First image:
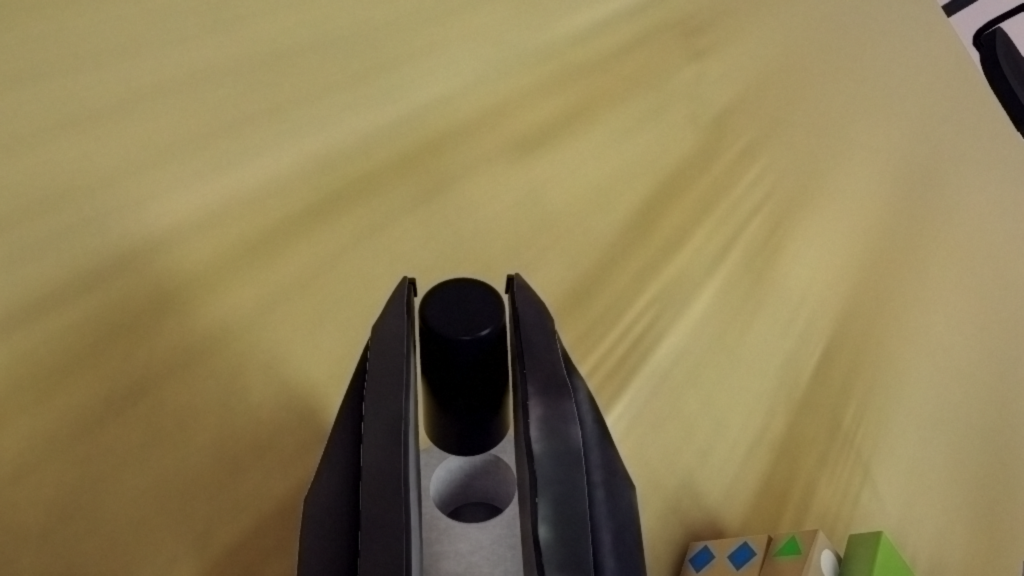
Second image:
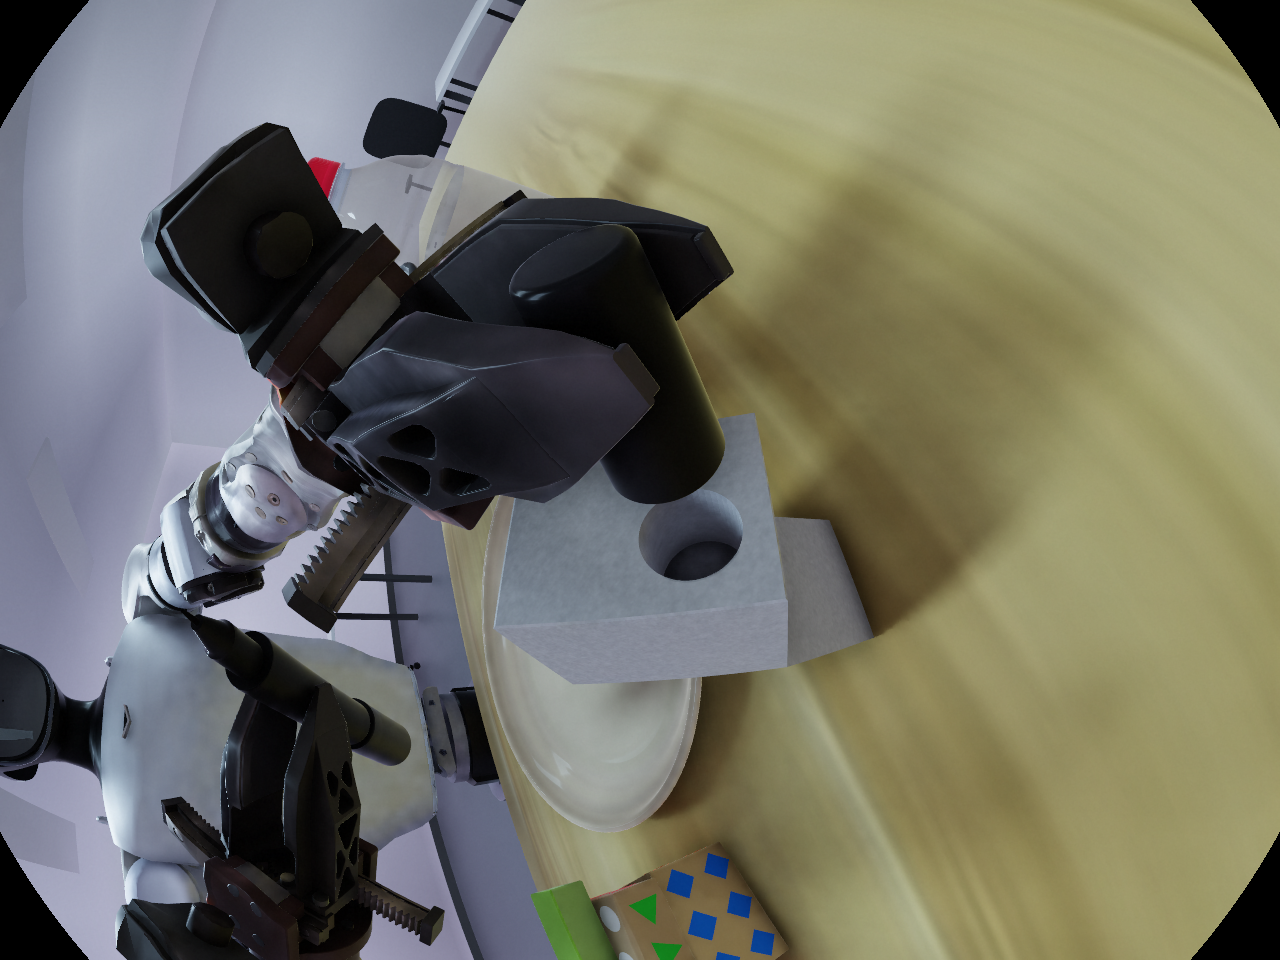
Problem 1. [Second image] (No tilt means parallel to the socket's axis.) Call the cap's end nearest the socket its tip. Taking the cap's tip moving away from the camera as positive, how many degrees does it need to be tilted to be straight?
4°
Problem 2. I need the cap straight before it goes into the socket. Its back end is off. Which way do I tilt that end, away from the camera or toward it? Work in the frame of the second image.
Toward the camera.
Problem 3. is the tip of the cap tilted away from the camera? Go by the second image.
no
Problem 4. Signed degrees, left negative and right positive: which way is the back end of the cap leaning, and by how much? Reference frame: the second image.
-5°
